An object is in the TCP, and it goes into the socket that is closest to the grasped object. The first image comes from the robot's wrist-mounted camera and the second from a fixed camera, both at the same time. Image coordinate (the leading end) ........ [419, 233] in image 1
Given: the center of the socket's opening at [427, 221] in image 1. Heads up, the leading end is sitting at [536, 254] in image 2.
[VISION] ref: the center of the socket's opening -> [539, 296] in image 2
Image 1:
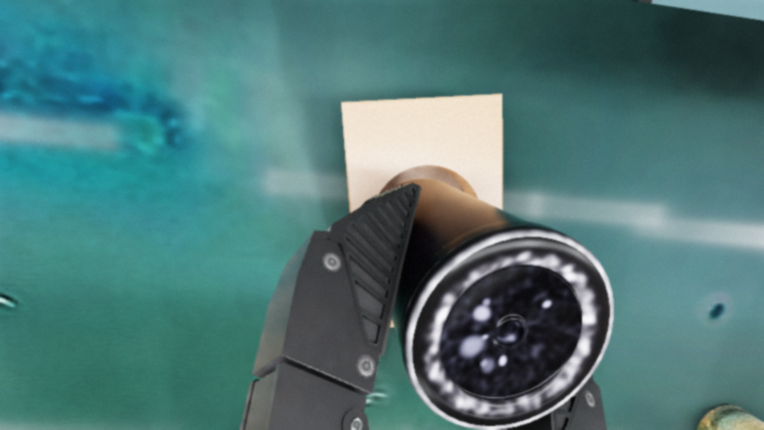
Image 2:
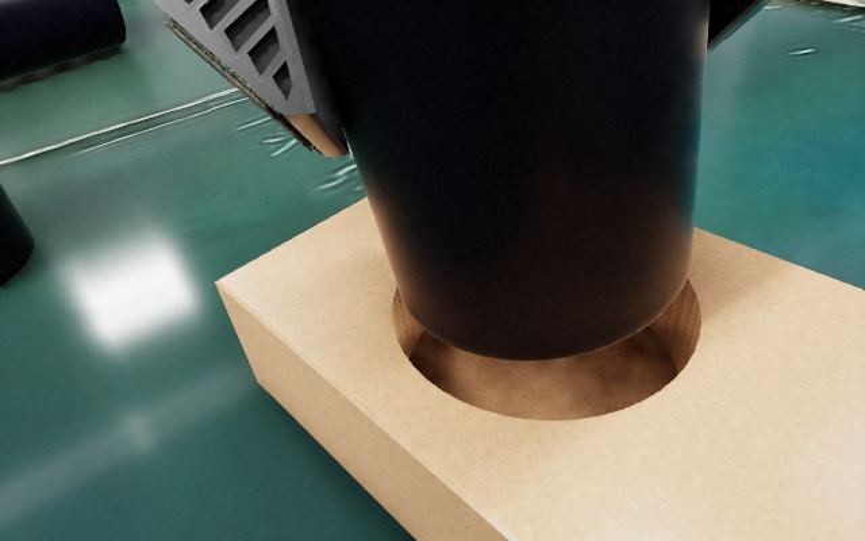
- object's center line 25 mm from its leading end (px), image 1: [433, 249]
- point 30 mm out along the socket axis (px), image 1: [440, 233]
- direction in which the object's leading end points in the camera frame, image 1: [-0.17, -0.24, 0.95]
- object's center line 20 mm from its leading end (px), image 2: [525, 174]
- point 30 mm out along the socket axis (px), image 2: [543, 171]
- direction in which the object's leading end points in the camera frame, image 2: [0.22, 0.76, 0.61]
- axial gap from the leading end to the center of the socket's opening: 5.1 mm
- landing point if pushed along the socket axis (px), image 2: [536, 273]
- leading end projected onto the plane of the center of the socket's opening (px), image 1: [417, 231]

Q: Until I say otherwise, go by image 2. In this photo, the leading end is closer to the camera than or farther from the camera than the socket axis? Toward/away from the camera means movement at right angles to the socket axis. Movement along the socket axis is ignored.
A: farther

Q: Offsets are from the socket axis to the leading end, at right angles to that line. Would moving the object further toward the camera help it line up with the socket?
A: Yes

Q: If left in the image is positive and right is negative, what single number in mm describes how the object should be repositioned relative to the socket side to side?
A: -0.9 mm

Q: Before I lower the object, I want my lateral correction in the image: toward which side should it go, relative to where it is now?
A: The right.

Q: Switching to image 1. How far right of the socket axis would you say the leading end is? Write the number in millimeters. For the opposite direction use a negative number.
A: -5.3
